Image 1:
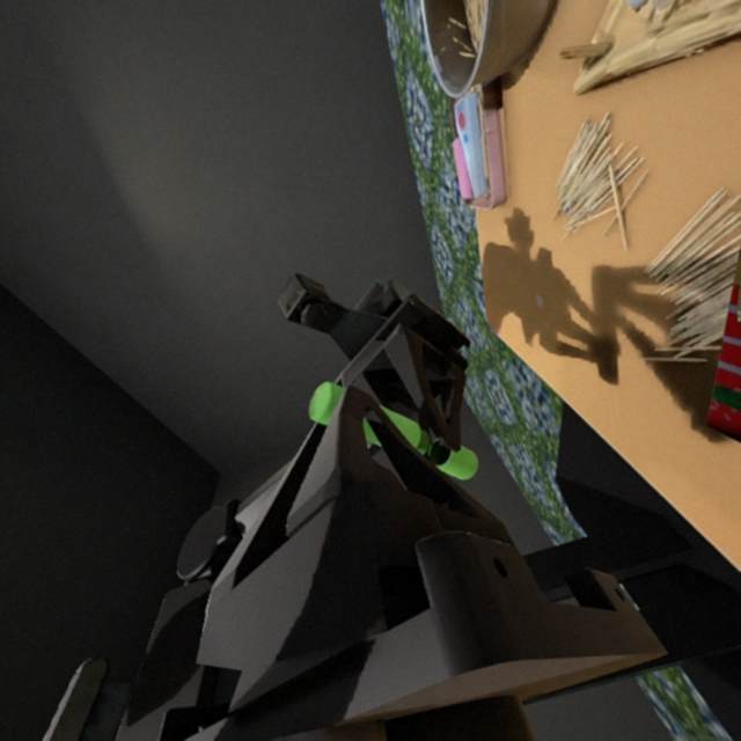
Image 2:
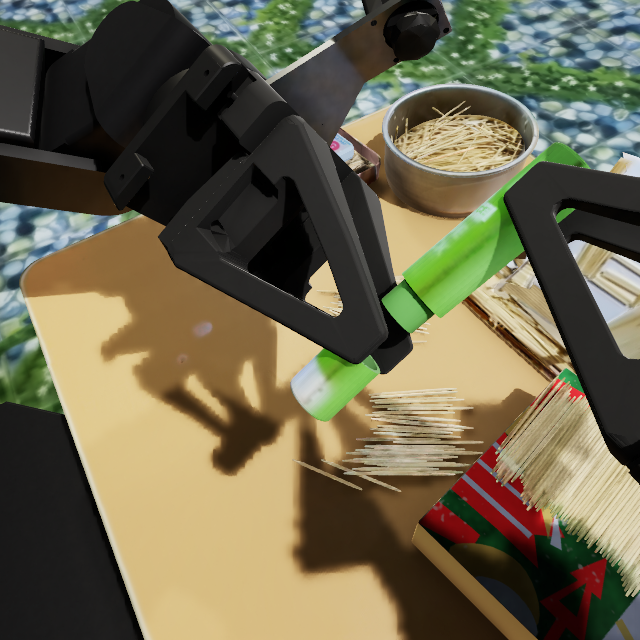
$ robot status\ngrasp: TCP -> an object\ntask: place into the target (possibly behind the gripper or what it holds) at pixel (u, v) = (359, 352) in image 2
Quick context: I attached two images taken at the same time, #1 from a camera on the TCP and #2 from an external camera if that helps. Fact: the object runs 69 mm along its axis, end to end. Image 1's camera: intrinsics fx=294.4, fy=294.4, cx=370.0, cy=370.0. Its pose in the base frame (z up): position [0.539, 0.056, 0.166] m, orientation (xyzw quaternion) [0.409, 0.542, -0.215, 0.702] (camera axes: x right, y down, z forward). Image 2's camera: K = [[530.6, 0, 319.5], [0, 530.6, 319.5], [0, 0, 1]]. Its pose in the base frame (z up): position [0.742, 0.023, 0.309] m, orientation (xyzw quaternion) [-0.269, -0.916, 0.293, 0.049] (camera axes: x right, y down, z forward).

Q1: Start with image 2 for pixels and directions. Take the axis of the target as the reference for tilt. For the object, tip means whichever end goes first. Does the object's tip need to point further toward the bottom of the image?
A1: Yes
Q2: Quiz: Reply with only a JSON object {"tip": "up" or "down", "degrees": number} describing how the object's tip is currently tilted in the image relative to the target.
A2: {"tip": "up", "degrees": 4}
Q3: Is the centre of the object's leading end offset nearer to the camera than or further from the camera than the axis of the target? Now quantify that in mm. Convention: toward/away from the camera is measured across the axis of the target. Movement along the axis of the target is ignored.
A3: 0 mm
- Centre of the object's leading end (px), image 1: (419,443)
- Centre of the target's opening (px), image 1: (440,452)
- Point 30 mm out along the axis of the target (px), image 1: (404,434)
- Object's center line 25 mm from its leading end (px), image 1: (388,429)
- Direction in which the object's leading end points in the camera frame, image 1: [0.75, 0.41, 0.52]
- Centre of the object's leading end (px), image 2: (396,316)
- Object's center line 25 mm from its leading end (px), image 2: (457,264)
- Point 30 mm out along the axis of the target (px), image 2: (426,288)
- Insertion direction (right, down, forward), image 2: [-0.69, 0.69, 0.22]
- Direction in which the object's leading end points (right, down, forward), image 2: [-0.73, 0.64, 0.25]
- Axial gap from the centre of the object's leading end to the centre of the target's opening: 17 mm
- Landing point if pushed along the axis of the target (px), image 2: (359,352)
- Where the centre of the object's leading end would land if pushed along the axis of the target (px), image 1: (439,452)
